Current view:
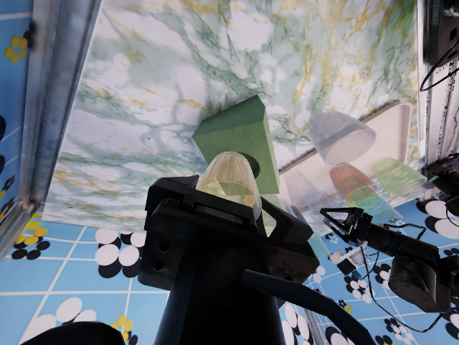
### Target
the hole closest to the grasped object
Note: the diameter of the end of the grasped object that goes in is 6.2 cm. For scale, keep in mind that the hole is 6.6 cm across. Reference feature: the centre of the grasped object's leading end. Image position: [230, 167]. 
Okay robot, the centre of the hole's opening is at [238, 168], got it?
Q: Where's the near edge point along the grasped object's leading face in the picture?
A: [234, 151]
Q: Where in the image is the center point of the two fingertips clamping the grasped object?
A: [228, 190]
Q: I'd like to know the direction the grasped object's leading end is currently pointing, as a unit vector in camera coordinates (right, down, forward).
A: [0.06, -0.56, 0.82]
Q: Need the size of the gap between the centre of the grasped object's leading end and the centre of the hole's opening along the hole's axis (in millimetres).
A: 13.0 mm
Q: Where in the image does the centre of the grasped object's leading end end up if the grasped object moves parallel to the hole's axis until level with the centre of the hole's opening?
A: [232, 161]
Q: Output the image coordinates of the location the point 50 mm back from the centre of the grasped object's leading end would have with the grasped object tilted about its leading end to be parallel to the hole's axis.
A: [222, 195]
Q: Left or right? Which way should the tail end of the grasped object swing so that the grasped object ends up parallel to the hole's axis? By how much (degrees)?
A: left, 6°
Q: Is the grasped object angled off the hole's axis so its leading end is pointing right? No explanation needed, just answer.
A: no
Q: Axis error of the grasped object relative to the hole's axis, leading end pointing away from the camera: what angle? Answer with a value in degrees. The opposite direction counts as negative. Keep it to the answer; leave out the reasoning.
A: +14
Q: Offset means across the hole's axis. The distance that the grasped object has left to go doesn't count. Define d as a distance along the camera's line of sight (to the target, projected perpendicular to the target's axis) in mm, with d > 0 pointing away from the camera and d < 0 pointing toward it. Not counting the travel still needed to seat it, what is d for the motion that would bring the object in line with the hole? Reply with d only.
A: 10.2
